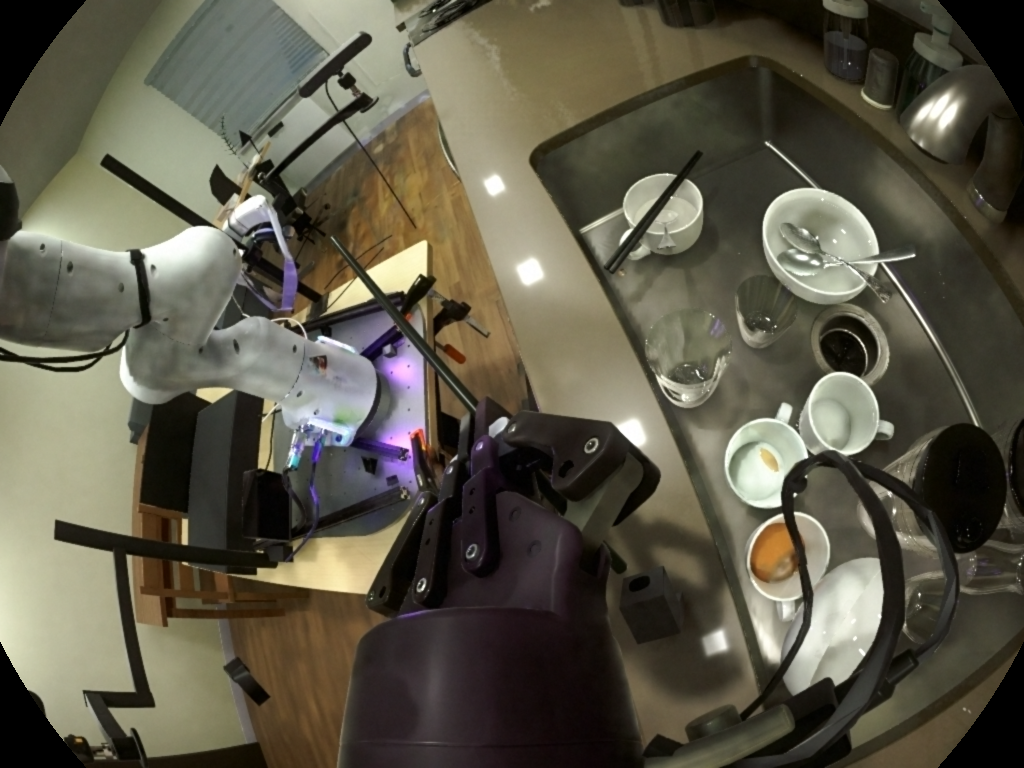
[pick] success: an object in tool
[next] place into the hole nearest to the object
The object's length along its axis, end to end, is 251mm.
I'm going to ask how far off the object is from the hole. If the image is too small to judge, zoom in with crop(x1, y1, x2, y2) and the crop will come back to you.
crop(580, 530, 680, 630)
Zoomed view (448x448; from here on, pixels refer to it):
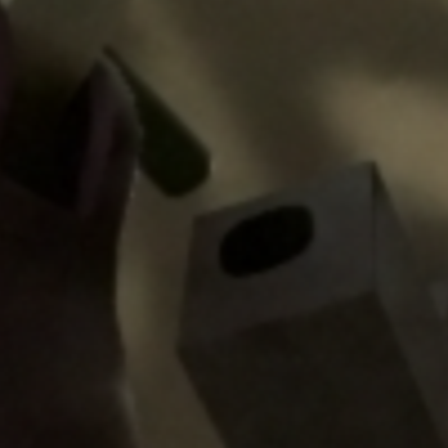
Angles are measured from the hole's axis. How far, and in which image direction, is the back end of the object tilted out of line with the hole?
14.8° to the left
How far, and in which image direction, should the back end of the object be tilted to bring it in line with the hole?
14.8° to the right
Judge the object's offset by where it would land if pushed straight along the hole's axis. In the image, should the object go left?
No
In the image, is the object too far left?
Yes
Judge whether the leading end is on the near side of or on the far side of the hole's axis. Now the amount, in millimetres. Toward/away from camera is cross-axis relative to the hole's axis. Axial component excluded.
near side, 1.3 mm
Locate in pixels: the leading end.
[193, 179]
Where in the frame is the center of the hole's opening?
[266, 239]
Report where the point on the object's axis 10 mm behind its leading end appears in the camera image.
[145, 129]
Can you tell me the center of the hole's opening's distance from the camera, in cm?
23.8 cm
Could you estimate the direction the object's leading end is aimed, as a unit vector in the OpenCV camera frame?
[0.66, 0.75, -0.03]
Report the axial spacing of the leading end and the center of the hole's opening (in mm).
14.4 mm
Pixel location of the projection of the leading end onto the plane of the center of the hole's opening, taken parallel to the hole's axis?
[233, 262]
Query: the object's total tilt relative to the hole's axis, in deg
14.8°
